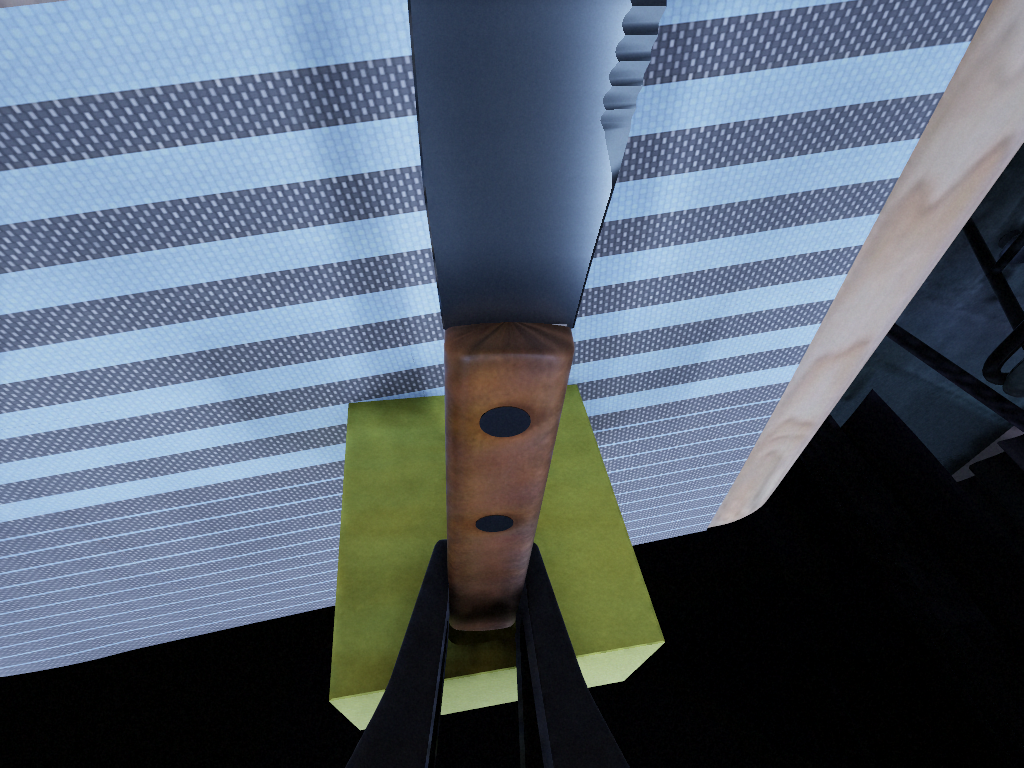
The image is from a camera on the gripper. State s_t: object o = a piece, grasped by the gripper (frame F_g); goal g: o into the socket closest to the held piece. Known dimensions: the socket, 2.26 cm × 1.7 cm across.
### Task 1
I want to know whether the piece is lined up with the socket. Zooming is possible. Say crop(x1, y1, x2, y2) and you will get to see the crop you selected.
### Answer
crop(380, 520, 600, 740)
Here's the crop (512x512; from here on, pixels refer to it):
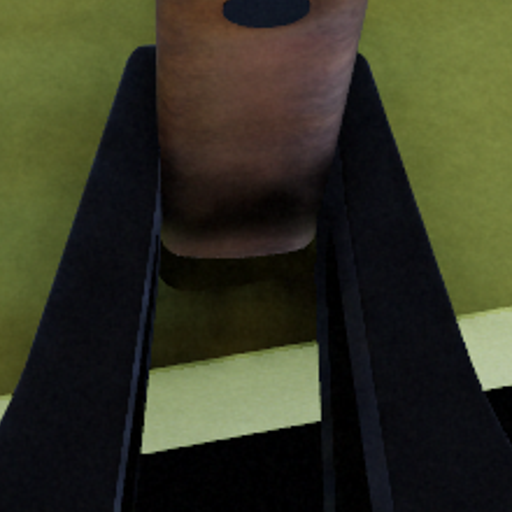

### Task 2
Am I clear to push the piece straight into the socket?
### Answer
No. Roll the piece 6 degrees counterclockwise, as seen from its tail end. Then push it straight in.
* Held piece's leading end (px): (235, 207)
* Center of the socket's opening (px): (249, 201)
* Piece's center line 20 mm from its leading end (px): (240, 143)
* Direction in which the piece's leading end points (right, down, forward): [-0.07, 0.65, 0.75]
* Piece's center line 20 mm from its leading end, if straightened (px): (239, 139)
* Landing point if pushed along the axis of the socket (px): (234, 218)
